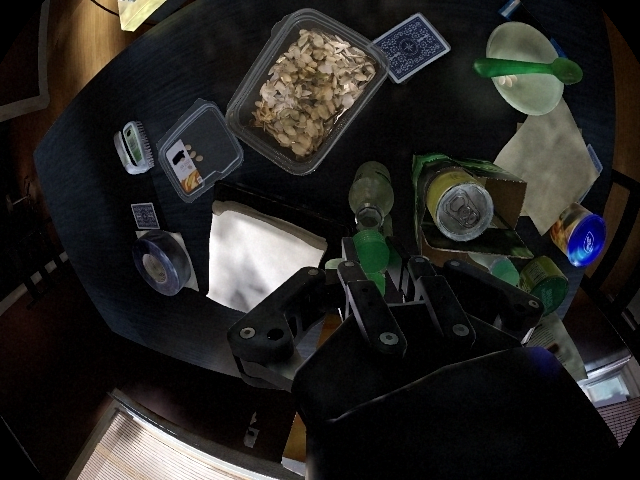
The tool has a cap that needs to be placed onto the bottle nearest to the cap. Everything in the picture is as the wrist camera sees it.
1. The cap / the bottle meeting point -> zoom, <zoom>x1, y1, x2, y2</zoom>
<zoom>320, 190, 420, 290</zoom>
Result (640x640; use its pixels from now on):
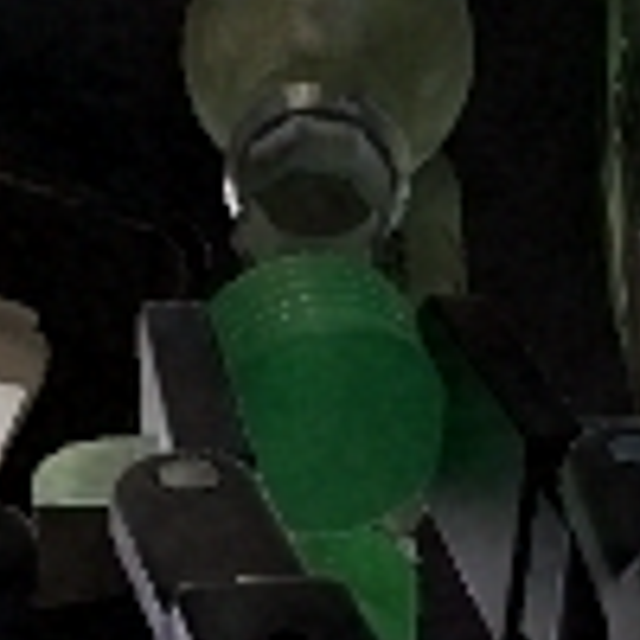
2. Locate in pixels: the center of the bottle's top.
(310, 231)
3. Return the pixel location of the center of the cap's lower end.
(300, 353)
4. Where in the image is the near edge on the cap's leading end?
(310, 248)
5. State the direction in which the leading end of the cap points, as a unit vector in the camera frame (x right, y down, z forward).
[-0.01, -0.46, 0.89]
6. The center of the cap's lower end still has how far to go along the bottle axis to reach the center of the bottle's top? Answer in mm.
30.9 mm
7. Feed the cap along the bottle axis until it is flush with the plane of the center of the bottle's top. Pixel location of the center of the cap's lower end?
(312, 234)
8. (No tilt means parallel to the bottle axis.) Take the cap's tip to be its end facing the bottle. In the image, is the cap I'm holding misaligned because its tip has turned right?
No
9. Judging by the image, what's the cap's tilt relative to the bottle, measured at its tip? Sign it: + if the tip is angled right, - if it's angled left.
-13°
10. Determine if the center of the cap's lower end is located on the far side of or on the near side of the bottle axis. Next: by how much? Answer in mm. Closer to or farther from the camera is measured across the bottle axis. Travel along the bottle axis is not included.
0.4 mm to the far side
